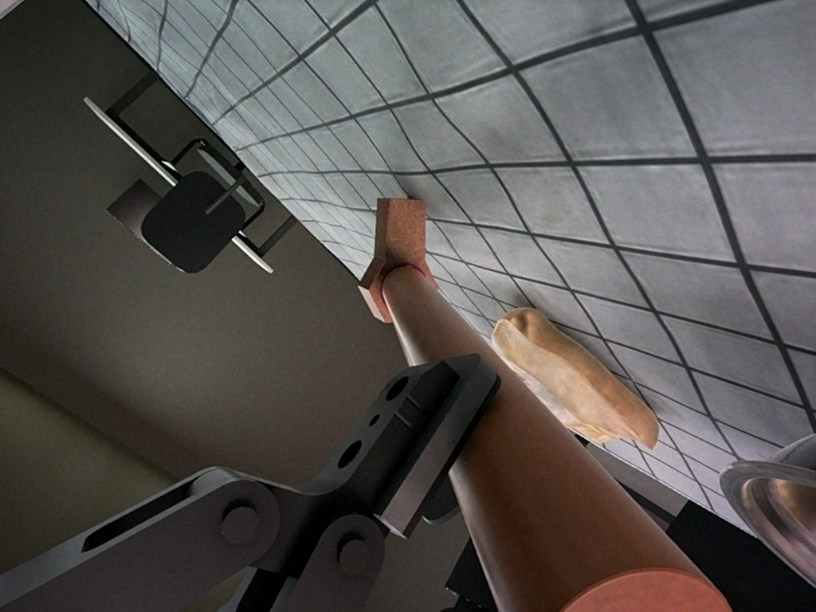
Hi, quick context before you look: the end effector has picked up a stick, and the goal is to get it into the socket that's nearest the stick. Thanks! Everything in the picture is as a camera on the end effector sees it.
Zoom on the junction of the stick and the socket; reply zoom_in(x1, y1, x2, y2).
zoom_in(360, 160, 600, 400)
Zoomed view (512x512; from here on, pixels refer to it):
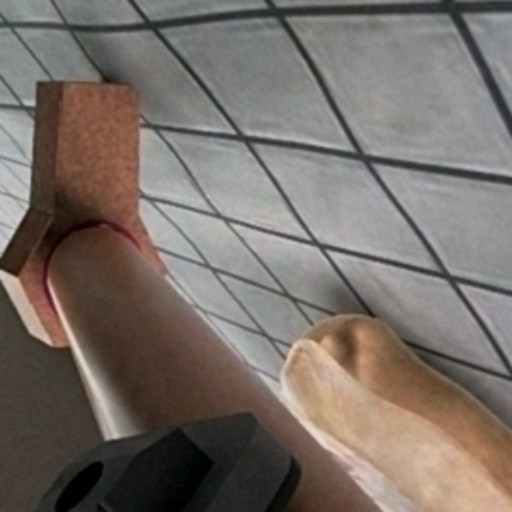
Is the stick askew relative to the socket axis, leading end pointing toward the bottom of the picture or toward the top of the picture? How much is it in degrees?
7.5 degrees up
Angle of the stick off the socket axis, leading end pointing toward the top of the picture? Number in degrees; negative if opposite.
7.5
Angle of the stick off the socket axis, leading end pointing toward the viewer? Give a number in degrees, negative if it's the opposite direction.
-15.8
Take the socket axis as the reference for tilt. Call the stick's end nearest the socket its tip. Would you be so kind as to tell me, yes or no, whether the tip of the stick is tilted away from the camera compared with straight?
Yes
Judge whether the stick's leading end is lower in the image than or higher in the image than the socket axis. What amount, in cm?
0.0 cm
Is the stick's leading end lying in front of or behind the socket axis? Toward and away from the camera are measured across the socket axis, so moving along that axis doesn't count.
in front
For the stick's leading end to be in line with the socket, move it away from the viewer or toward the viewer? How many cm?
0.3 cm away
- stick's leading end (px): (95, 275)
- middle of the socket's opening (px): (95, 275)
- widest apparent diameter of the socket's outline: 103 px
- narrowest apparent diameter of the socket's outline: 92 px
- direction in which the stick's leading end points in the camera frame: [-0.12, -0.21, 0.97]
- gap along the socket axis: 0.7 cm
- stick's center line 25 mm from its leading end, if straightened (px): (137, 290)
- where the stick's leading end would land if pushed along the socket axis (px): (85, 270)
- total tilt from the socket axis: 17.4 degrees
